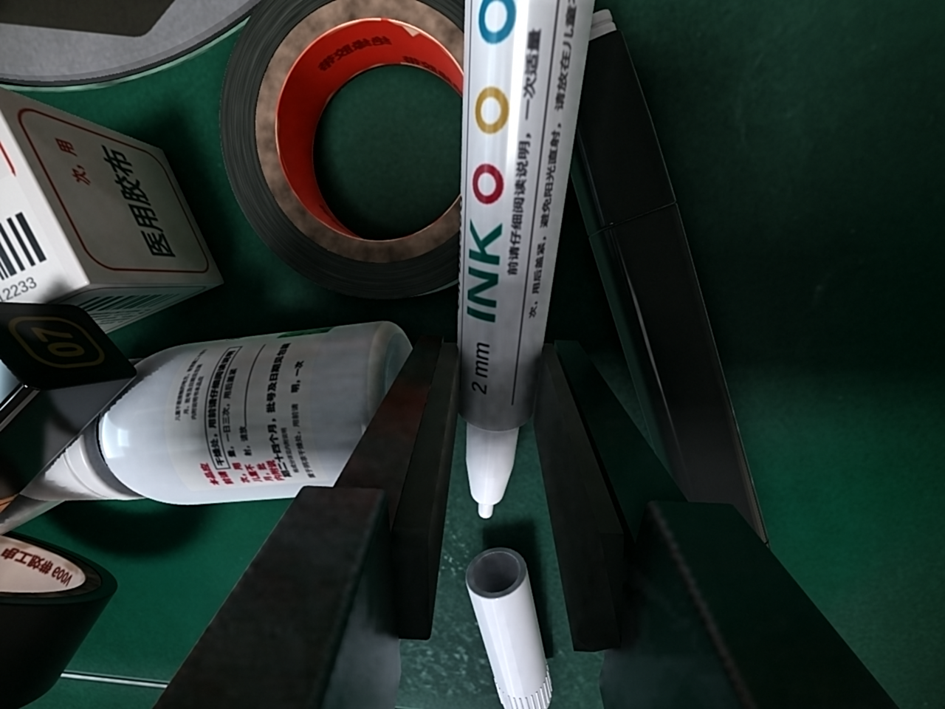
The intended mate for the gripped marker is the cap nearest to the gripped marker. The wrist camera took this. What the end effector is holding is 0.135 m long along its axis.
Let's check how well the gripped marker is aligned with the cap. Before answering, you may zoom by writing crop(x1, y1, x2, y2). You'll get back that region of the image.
crop(340, 400, 600, 660)
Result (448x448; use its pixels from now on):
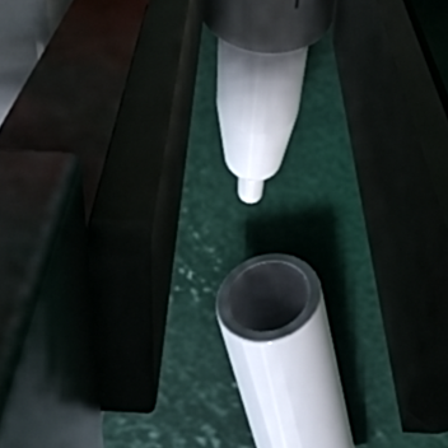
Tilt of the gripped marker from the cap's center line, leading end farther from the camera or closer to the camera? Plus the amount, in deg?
farther, 15 deg
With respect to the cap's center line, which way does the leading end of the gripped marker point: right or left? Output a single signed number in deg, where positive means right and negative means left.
-12
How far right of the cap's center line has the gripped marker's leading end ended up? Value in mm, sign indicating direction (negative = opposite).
0.8
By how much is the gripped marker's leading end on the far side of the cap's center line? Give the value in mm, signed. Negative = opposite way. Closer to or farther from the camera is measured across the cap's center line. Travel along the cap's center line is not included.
3.1
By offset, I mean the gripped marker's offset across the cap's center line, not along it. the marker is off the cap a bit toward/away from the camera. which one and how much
away, 3.1 mm
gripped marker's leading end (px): x=249, y=198
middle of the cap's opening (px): x=267, y=294
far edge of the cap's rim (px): x=260, y=263
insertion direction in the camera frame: [0.21, 0.93, 0.30]
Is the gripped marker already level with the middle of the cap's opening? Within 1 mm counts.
no
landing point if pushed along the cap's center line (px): x=269, y=275
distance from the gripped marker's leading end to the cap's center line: 3.1 mm
